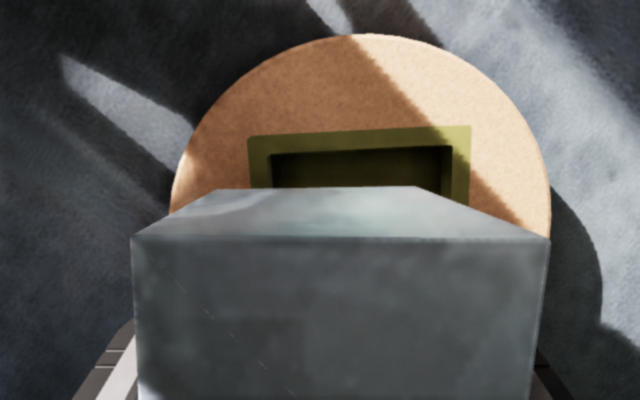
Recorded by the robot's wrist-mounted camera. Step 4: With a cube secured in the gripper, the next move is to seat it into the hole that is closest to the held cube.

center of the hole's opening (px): (362, 239)
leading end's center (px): (317, 282)
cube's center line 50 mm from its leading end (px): (319, 375)
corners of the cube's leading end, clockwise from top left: (214, 188), (416, 185), (409, 367), (226, 371)
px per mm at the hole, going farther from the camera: 2.3
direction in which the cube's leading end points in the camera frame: [-0.02, -0.18, 0.98]
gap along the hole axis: 21.1 mm
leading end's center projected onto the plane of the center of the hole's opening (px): (316, 260)
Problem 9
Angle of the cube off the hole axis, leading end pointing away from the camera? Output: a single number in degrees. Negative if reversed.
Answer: 1
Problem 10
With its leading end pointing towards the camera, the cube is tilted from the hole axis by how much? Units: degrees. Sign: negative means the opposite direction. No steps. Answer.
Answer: -1
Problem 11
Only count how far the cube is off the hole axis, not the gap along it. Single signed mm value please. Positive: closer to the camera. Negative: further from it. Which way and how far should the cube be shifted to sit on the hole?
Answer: 4.8
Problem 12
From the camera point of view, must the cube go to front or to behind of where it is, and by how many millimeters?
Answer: To front, 4.8 mm
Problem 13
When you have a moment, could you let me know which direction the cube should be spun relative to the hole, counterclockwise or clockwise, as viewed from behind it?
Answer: Counterclockwise
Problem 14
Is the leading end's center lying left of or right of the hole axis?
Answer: left
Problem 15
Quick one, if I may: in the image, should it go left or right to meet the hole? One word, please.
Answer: right
